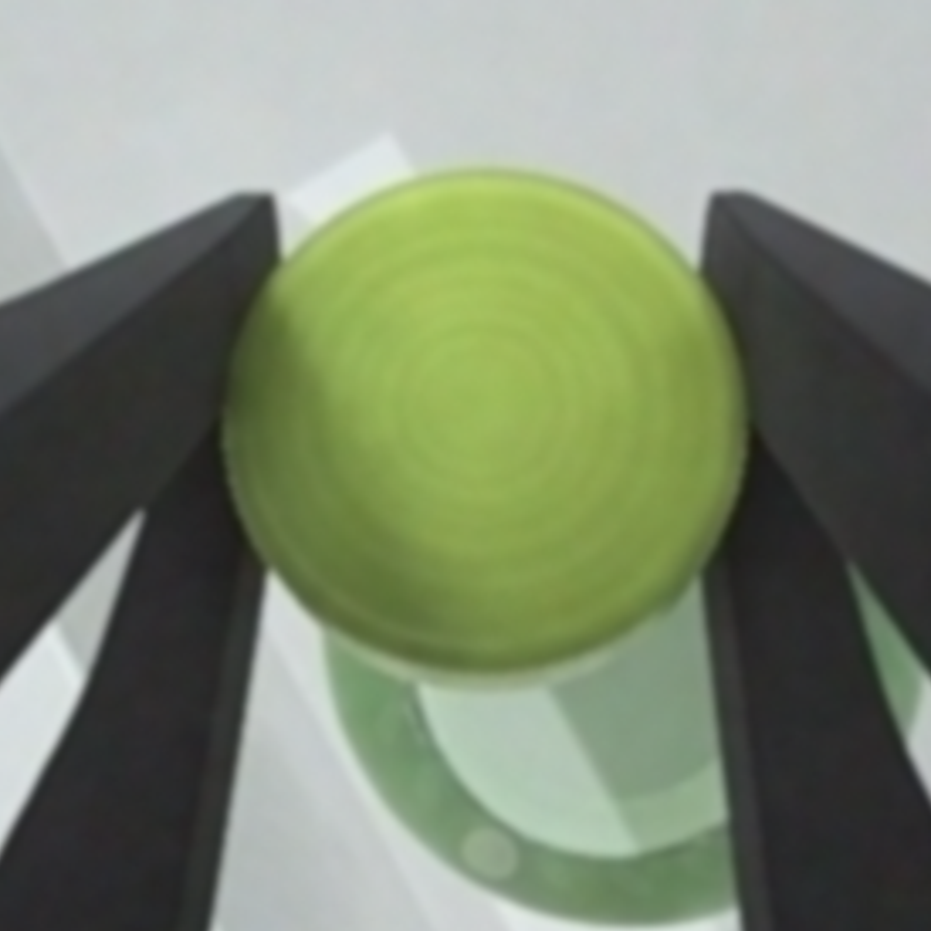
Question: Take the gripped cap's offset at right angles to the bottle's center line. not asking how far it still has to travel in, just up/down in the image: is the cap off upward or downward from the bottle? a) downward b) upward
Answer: b
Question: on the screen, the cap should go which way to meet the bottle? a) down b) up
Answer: a
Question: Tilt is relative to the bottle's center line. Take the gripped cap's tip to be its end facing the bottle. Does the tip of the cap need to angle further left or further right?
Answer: Further right
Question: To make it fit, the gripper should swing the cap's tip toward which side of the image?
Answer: Right
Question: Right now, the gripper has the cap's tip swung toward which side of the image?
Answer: Left
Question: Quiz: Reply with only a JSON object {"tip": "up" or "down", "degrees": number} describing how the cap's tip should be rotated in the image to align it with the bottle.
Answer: {"tip": "up", "degrees": 11}
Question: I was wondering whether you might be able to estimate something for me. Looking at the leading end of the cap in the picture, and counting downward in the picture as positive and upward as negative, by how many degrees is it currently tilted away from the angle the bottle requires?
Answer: +11°
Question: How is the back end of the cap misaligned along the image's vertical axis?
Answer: Tilted up
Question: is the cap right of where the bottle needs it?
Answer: no
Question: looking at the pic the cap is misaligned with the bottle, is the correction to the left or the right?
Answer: to the right
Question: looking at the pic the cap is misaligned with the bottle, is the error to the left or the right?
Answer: to the left
